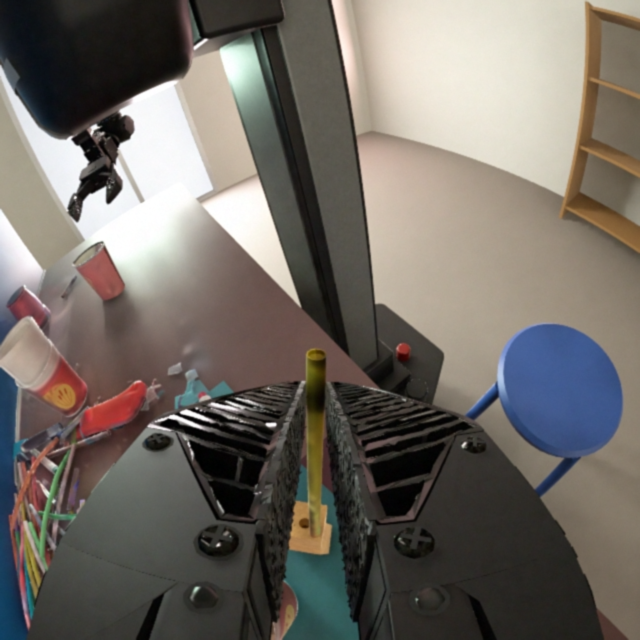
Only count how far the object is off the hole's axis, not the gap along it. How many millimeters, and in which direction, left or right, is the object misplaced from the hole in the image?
5.7 mm, right
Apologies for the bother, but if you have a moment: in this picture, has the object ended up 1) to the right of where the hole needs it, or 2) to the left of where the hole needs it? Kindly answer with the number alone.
1
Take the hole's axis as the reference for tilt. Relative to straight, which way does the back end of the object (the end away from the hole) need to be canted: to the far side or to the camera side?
Camera side
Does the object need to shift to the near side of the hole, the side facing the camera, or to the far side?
far
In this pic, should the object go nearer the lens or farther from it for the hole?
Farther
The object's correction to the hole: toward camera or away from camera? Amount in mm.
Away from camera, 8.7 mm.
